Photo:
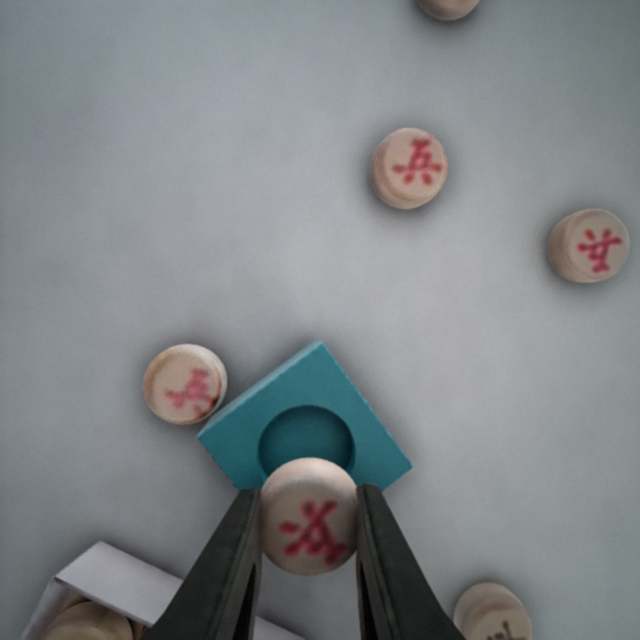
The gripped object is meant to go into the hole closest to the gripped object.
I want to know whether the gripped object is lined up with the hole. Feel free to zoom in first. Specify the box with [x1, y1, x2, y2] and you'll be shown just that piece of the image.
[180, 330, 440, 590]
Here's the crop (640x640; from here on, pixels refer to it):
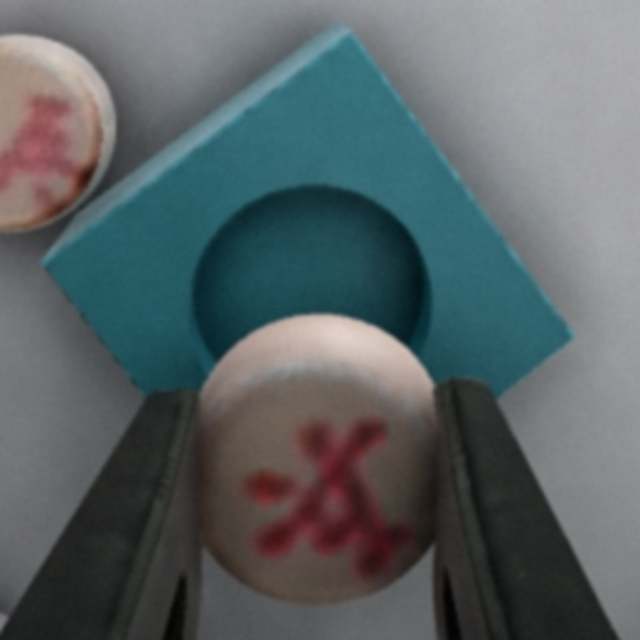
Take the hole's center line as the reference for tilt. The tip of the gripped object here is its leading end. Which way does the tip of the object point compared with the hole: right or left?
Right
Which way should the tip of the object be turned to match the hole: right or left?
Left
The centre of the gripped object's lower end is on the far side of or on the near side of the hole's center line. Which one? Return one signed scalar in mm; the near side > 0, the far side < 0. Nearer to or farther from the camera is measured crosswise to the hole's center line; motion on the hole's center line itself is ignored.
-6.6
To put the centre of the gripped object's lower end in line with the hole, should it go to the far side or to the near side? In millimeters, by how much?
Near side, 6.6 mm
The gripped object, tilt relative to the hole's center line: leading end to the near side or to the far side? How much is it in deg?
Near side, 5 deg
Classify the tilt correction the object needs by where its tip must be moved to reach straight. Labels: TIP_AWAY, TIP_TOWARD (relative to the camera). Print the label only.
TIP_AWAY
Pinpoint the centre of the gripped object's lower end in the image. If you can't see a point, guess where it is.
[319, 426]
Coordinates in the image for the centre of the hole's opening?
[311, 306]
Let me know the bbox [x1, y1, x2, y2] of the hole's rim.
[188, 184, 431, 428]
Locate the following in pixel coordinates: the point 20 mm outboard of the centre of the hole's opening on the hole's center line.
[320, 378]
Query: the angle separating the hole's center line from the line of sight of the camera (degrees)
20 deg
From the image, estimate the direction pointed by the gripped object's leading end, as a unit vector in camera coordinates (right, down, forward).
[-0.01, -0.10, 0.99]
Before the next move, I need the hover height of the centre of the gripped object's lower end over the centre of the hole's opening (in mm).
16.5 mm
